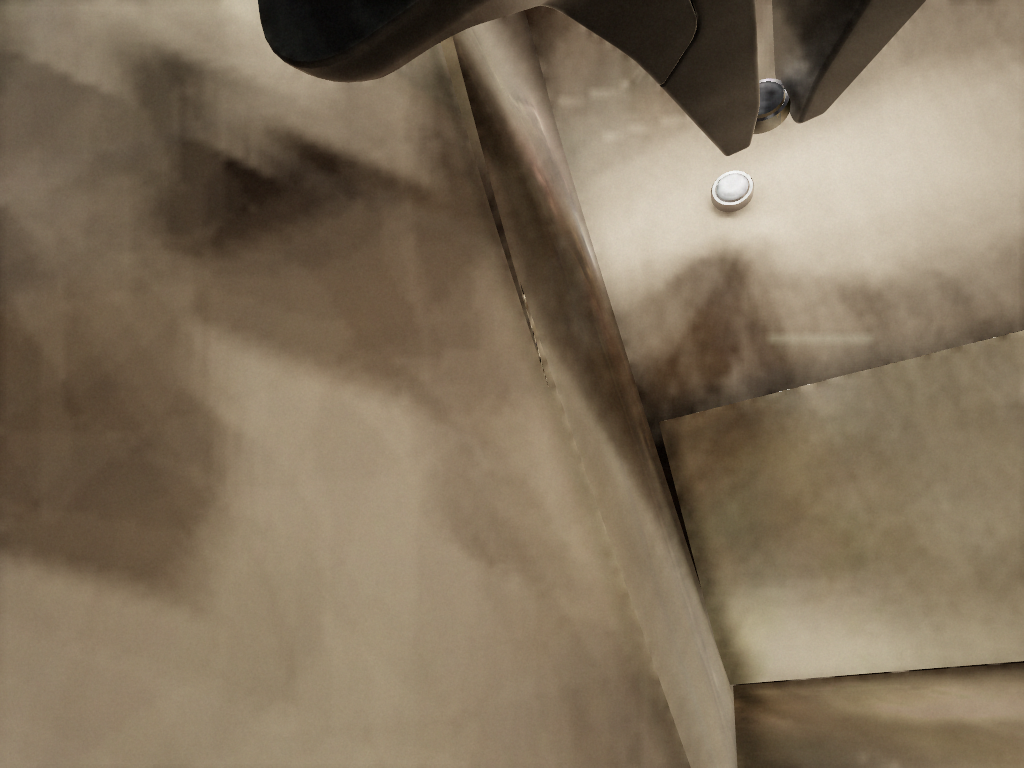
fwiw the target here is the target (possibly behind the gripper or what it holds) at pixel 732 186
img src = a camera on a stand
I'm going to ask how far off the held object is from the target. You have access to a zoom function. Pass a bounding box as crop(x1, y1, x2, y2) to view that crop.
crop(670, 50, 870, 250)
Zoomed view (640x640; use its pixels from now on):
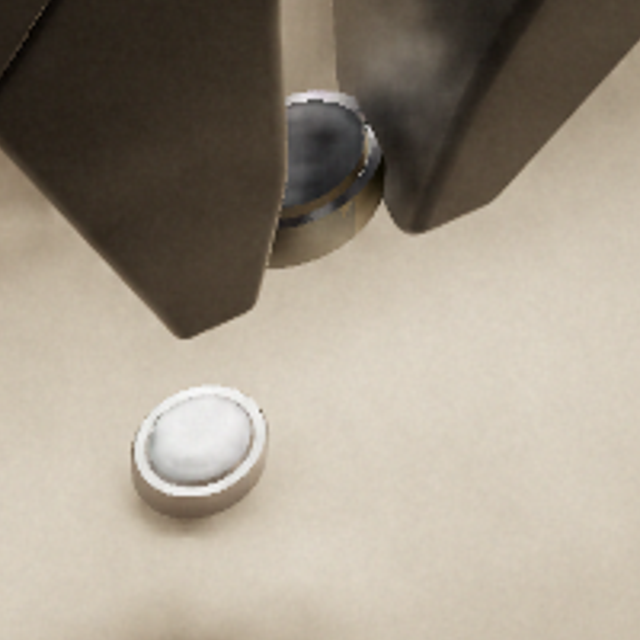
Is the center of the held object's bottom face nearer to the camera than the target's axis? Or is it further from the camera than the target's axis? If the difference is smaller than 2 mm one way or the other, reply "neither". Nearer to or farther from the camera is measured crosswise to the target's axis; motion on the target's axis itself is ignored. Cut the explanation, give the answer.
neither
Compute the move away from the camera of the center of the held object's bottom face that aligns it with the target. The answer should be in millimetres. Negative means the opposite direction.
0.7
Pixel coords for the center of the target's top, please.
[199, 435]
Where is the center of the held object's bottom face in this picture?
[292, 201]
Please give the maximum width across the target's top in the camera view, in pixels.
141
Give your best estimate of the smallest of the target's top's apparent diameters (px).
110
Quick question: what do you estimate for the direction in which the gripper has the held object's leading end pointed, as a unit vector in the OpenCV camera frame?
[0.43, 0.24, 0.87]
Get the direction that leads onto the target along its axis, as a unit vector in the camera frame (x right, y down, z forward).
[0.40, 0.18, 0.90]
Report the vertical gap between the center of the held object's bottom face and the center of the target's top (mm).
23.4
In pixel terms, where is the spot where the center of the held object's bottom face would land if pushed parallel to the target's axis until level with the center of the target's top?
[267, 438]
